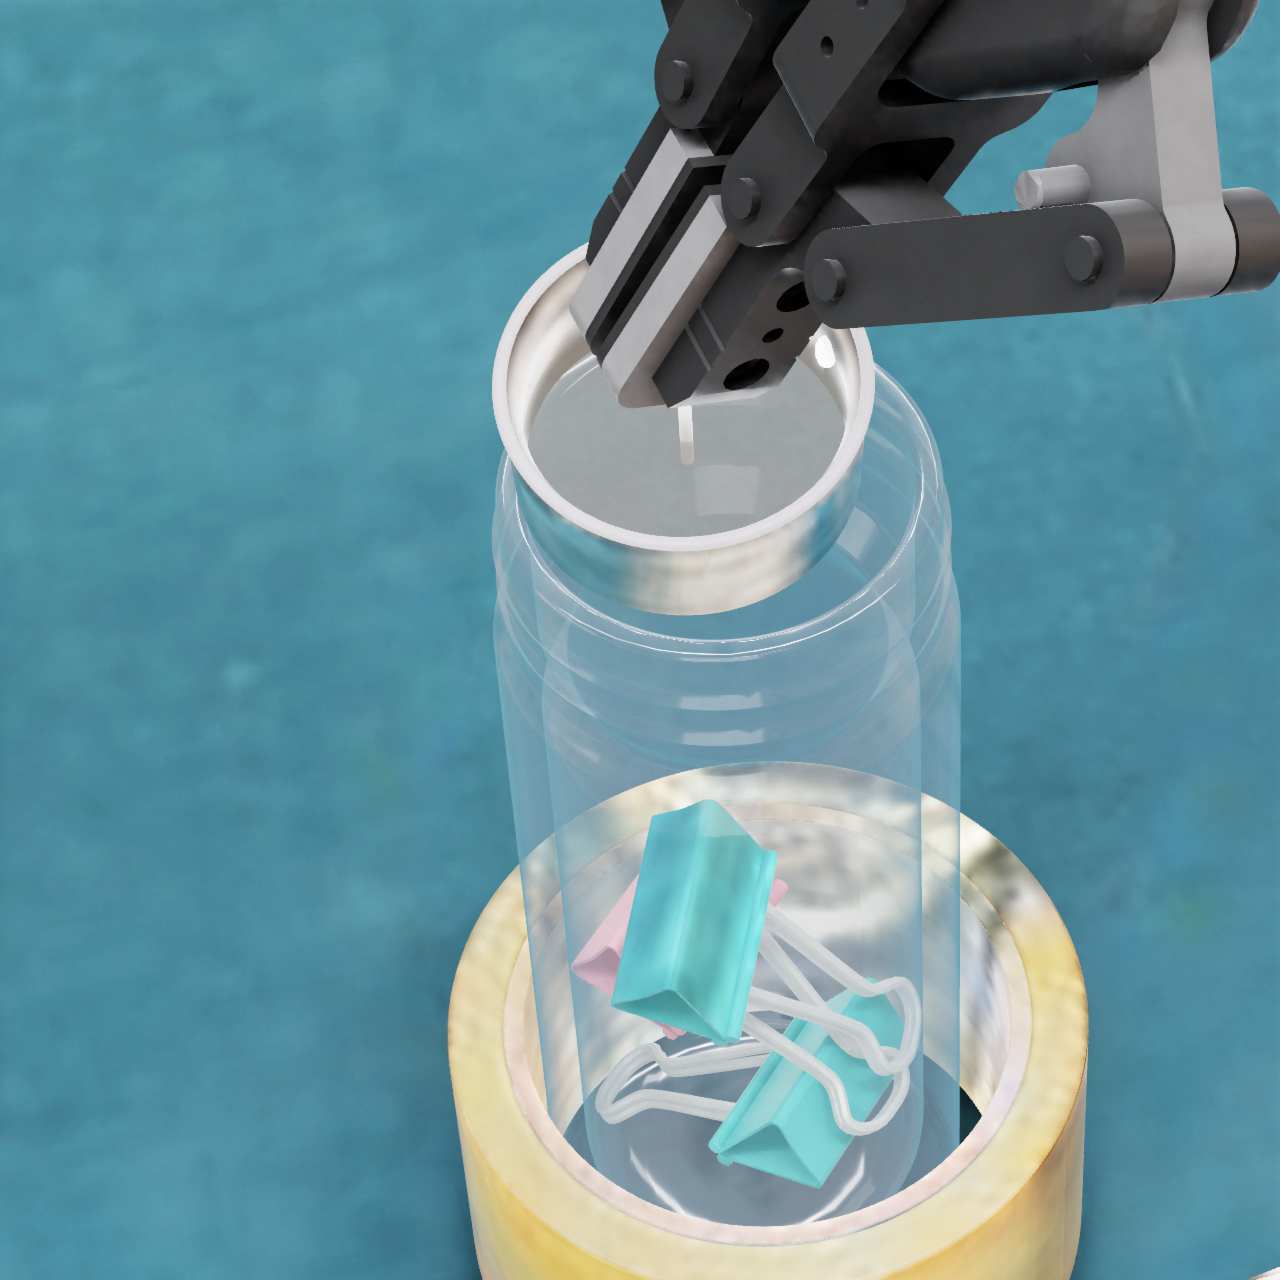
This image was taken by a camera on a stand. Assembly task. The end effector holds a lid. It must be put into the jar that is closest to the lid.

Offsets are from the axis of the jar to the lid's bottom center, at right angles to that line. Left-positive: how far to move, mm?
-4.0 mm

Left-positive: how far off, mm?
4.0 mm

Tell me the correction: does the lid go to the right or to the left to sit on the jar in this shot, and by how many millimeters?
To the right, 4.0 millimeters

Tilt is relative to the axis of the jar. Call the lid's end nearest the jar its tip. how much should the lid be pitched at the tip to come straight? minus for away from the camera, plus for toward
+11°

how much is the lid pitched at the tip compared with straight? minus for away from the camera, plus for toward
-11°

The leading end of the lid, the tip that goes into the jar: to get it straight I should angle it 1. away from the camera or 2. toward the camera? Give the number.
2

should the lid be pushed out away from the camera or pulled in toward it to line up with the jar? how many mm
pushed out away from the camera, 1.5 mm

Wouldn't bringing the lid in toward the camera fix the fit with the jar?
No
